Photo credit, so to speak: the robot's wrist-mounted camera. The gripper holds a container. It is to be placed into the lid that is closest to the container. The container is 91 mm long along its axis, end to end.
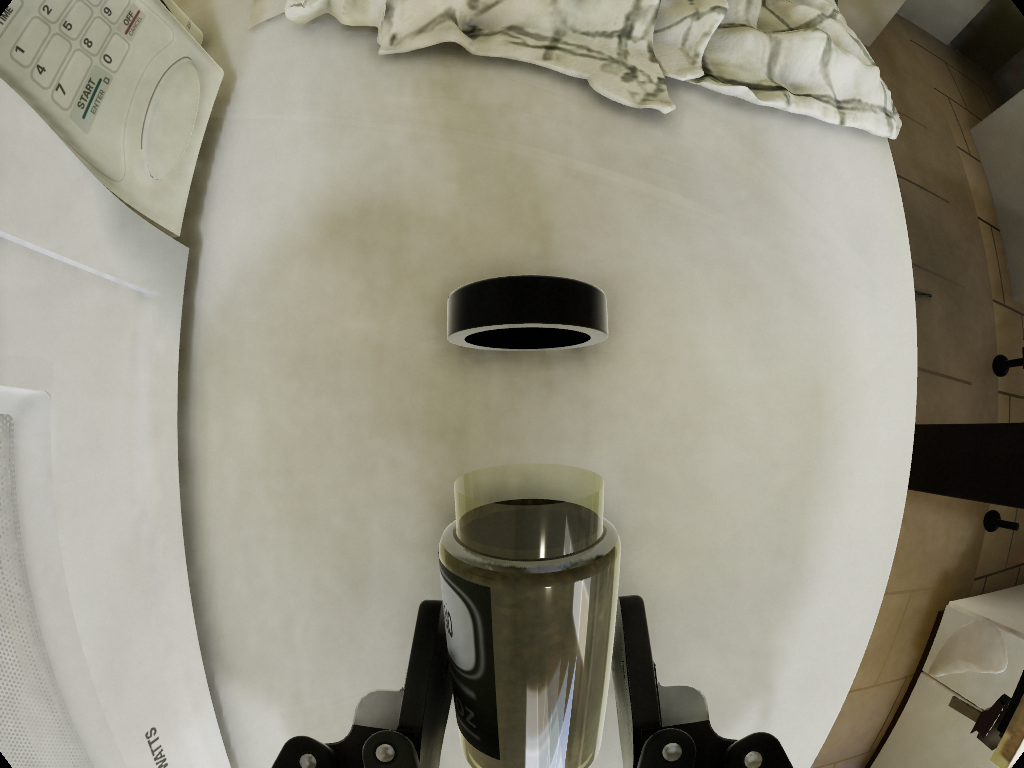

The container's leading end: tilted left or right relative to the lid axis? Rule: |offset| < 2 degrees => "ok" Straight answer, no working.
ok

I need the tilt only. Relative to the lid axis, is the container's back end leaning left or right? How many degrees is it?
0 degrees

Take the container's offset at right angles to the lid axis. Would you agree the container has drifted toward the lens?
Yes

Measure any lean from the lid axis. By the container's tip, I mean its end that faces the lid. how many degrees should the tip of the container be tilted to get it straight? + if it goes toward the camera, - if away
-7°
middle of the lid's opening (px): (527, 339)
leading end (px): (529, 481)
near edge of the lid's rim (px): (527, 327)
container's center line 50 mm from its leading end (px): (530, 653)
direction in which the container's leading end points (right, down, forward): [-0.02, -1.00, -0.05]
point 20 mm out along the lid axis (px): (528, 412)
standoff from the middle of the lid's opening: 36.0 mm
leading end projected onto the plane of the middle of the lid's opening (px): (527, 326)
